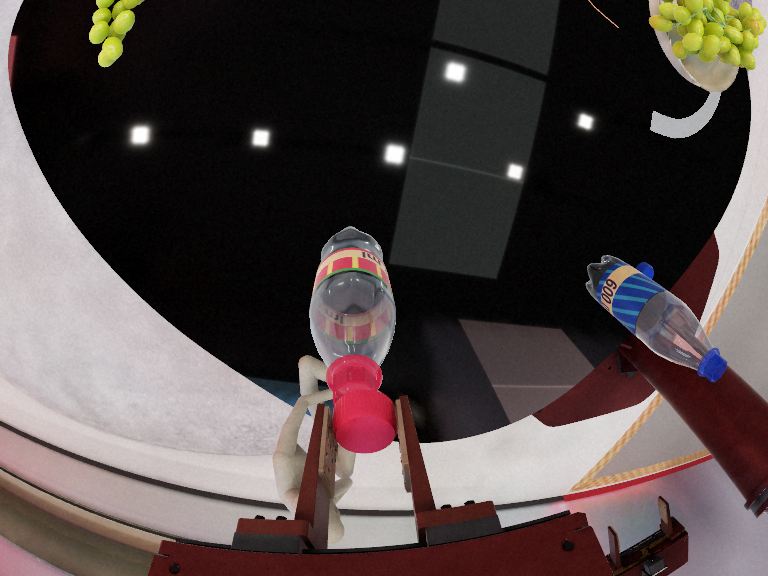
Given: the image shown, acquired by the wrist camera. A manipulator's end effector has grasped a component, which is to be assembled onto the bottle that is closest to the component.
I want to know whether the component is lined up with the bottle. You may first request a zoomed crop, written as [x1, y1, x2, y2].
[290, 330, 410, 450]
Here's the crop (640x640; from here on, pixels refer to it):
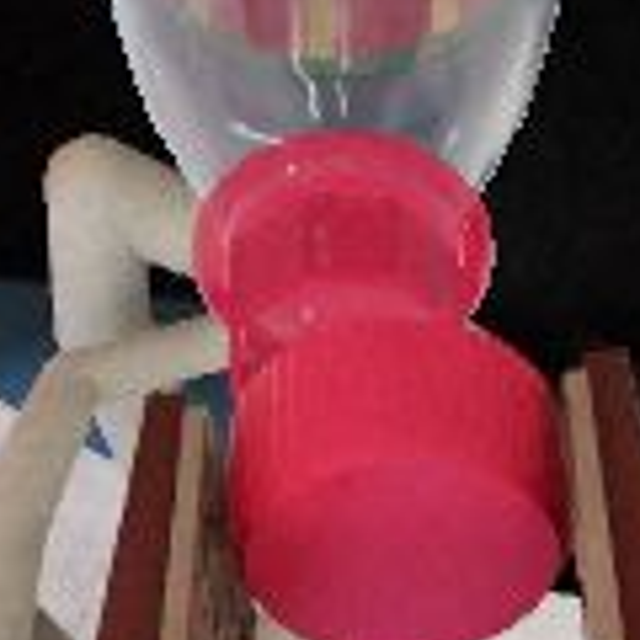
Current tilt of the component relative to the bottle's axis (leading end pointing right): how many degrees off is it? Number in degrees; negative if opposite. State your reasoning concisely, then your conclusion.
Leading end at (395, 435)
10 mm back along its center line: (399, 515)
If it were straight, that would be at (400, 514)
The difference has a component of 0.6 px left
At about 11.35 px/mm, that's 0.6 / 11.35 = 0.1 mm
Its rear end leans asin(0.1 / 10) = 1° that way, so its leading end points right
So: 1
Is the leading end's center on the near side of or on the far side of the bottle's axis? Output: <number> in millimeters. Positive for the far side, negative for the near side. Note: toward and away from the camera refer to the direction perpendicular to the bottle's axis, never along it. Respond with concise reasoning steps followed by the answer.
Leading end at (395, 435), bottle at (346, 362)
Gap along the axis ≈ 14.0 mm
Pushed straight on, it lands at (389, 335)
Its miss has a component of 25.0 px to the near side
Scale that way ≈ 7.41 px/mm
Offset = 25.0 / 7.41 = 3.4 mm
So: -3.4
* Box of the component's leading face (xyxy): [231, 317, 559, 540]
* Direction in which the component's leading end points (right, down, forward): [-0.08, -0.45, 0.89]
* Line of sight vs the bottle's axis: 43 deg
